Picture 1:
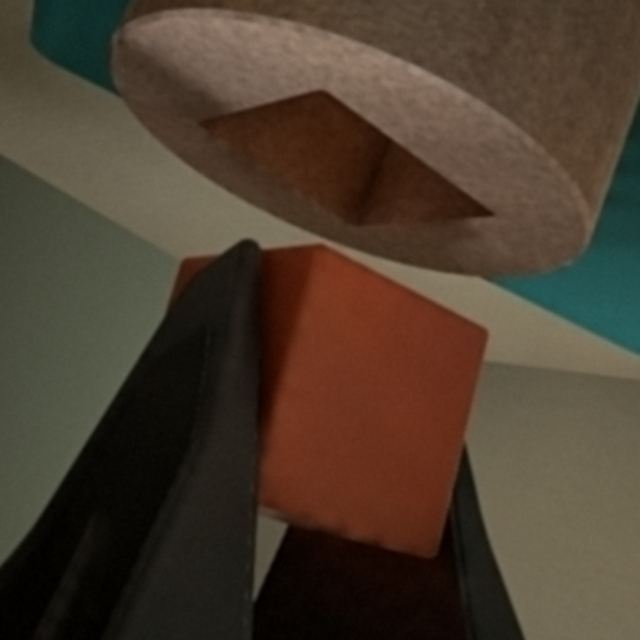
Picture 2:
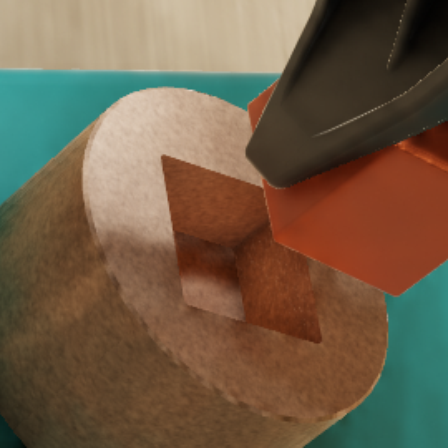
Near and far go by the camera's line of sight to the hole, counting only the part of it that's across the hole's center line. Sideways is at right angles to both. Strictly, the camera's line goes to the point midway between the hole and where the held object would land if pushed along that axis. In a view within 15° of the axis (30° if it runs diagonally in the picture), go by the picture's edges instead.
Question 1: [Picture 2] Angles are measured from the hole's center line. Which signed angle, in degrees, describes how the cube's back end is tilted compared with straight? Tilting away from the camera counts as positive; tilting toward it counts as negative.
+6°
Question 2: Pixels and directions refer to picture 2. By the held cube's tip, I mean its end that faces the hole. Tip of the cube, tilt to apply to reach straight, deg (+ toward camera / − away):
-6°
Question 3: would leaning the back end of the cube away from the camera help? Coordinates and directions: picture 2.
no
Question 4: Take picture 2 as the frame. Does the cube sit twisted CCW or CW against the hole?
It sits twisted 3° CW.
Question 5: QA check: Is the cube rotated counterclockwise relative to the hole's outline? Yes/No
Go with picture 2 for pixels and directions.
No
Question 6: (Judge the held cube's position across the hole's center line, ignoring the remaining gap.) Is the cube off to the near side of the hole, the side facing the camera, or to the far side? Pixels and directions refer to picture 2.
far
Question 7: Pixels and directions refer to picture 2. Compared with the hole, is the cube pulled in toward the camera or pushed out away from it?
Pushed out
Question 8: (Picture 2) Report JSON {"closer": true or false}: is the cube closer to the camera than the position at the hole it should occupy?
{"closer": false}
